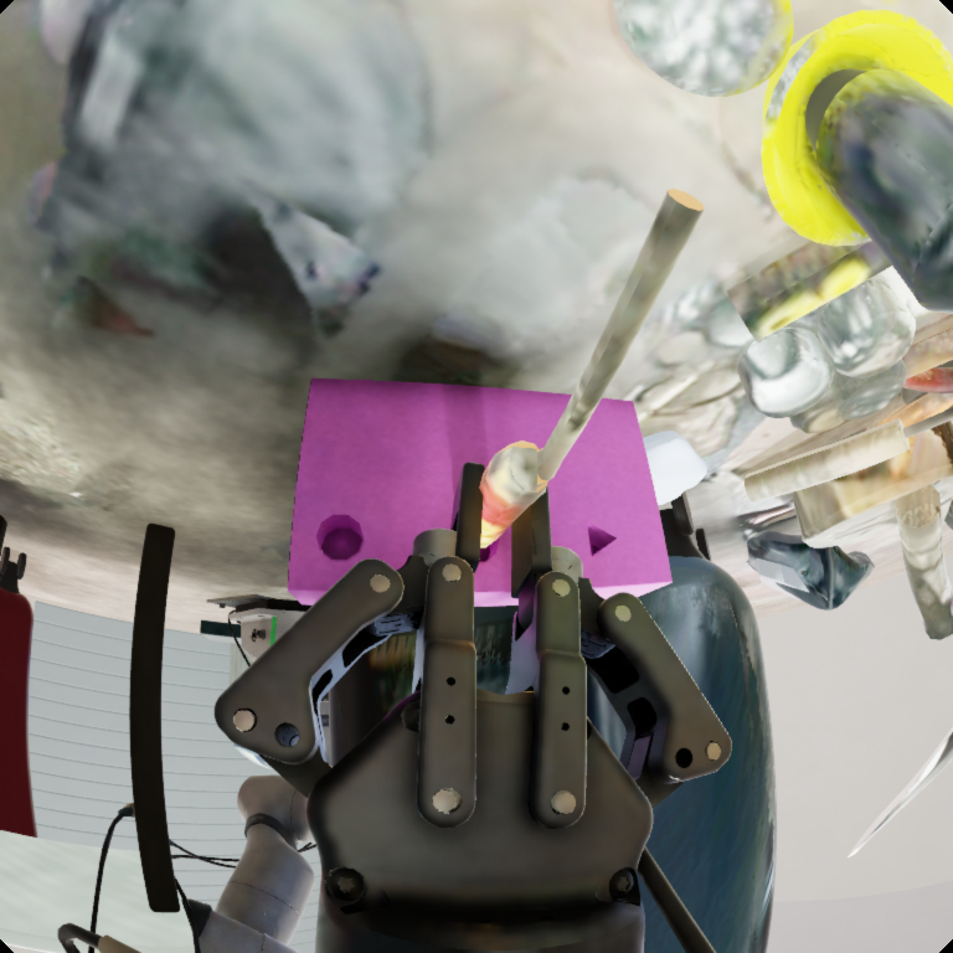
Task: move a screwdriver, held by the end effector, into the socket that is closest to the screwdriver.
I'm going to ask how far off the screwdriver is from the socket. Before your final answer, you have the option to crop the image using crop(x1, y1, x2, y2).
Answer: crop(420, 440, 580, 600)
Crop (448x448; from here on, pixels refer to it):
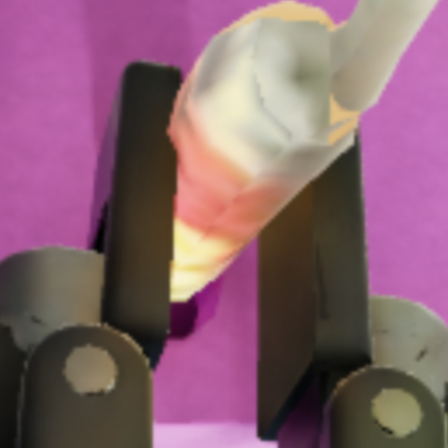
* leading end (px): (165, 244)
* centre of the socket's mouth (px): (160, 277)
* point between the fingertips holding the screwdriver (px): (222, 128)
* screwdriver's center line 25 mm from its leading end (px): (197, 193)
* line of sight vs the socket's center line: 21.0°
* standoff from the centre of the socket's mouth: 2 mm
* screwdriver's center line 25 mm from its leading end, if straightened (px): (203, 183)
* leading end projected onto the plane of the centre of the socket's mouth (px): (162, 248)
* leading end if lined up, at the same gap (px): (162, 273)
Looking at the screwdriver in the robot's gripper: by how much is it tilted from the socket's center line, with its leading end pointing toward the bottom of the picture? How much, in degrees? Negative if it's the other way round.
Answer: -3.7
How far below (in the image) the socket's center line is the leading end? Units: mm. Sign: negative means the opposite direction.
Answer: -5
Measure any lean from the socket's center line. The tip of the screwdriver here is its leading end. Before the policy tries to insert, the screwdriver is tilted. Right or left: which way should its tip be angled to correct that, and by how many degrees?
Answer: Left, 1.8 degrees
